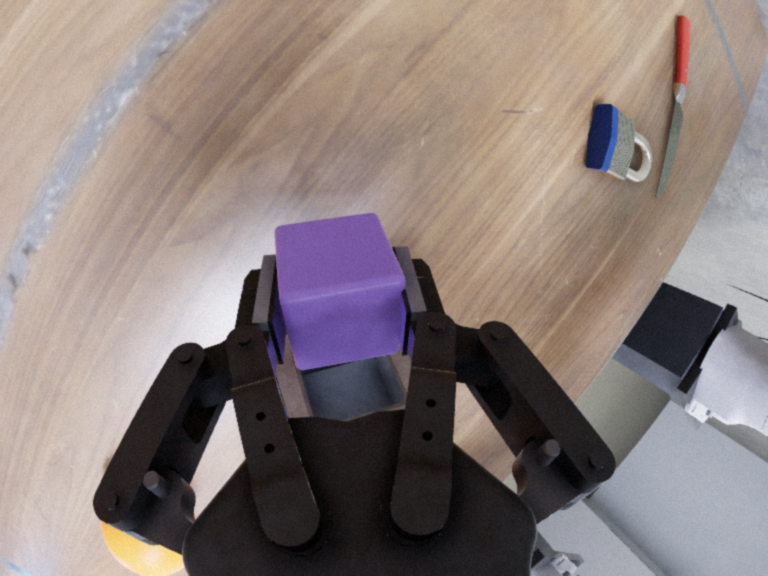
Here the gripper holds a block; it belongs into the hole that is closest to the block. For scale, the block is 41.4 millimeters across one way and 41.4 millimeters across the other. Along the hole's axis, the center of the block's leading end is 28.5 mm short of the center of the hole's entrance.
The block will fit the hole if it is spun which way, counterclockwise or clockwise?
counterclockwise

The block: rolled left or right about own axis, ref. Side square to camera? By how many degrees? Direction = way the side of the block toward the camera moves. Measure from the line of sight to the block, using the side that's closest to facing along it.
right, 6.5°

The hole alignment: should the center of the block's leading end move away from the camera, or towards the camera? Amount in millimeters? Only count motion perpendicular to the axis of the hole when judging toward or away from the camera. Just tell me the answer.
towards, 8.4 mm

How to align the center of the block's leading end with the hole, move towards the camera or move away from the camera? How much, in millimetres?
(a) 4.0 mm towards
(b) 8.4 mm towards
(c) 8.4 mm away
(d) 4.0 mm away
b

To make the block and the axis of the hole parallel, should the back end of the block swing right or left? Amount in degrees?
right, 0.8°

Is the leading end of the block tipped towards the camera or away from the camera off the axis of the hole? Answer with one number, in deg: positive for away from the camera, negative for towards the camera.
-3.4

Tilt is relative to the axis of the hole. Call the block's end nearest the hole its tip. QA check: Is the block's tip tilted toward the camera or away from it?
The tip is tilted 3.4° toward the camera.

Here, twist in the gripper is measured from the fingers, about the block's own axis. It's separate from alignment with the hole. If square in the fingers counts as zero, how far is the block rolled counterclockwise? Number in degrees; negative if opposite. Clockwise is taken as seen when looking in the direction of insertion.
+7.4

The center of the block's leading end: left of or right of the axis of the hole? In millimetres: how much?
left, 2.2 mm
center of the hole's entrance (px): (348, 375)
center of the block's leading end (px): (339, 325)
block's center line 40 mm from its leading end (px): (334, 251)
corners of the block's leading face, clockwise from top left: (288, 298), (375, 284), (399, 354), (298, 373)
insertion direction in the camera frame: [-0.05, 0.67, 0.74]
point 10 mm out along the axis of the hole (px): (347, 364)
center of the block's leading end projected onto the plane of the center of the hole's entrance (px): (342, 360)
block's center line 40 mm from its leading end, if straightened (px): (335, 255)
